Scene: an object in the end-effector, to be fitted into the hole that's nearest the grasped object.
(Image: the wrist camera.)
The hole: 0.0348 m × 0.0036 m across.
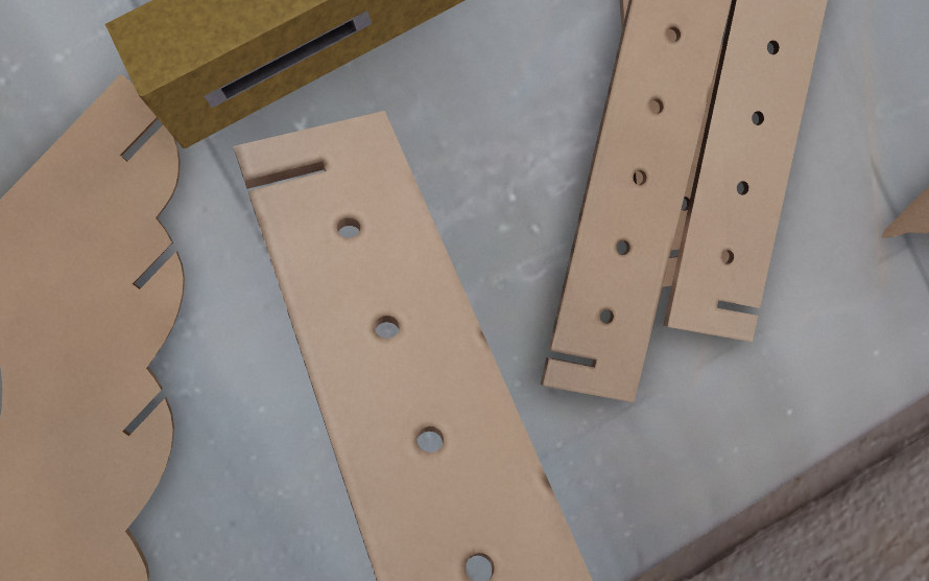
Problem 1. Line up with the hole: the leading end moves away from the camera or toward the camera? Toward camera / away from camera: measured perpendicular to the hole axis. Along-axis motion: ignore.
away
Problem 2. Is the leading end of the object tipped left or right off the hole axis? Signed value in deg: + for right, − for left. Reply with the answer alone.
7.4
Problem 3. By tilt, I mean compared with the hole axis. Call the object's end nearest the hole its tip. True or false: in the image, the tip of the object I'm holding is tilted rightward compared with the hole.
True
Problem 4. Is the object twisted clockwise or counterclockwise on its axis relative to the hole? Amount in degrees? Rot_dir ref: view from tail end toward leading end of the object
clockwise, 13.7°
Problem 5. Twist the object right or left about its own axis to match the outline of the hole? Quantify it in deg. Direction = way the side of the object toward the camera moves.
left, 13.7°
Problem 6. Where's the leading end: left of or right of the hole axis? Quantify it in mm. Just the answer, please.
left, 4.3 mm
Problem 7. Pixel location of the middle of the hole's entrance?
(289,59)
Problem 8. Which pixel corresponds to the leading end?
(311,132)
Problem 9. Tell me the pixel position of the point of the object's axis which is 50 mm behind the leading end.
(385,323)
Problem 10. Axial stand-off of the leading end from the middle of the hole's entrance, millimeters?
22.5 mm
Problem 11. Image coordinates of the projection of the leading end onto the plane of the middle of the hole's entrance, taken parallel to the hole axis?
(272,65)
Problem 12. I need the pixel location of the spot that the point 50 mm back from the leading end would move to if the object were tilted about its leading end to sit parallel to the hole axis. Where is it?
(414,308)
